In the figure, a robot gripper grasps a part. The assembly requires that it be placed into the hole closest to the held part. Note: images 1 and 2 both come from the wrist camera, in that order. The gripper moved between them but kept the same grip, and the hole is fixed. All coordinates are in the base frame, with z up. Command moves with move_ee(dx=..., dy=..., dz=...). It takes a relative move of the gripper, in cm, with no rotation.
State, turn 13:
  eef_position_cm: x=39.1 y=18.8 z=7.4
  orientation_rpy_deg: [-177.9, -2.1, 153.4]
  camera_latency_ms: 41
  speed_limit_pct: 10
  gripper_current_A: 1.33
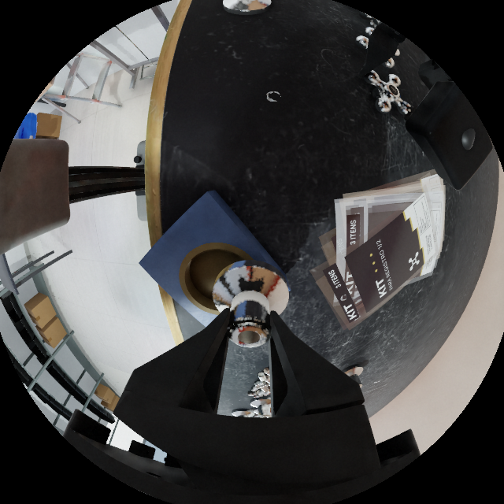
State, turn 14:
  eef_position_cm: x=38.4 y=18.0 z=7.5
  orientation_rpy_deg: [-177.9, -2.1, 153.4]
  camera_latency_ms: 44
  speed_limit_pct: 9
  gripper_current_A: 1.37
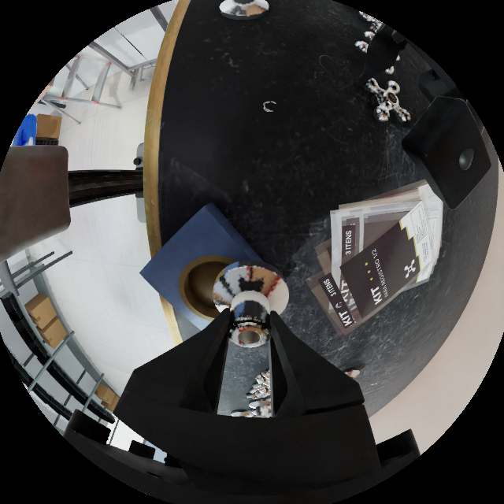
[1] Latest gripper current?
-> 1.37 A

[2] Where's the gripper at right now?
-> x=38.4 y=18.0 z=7.5

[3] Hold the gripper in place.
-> move_ee(dx=0.0, dy=0.0, dz=0.0)
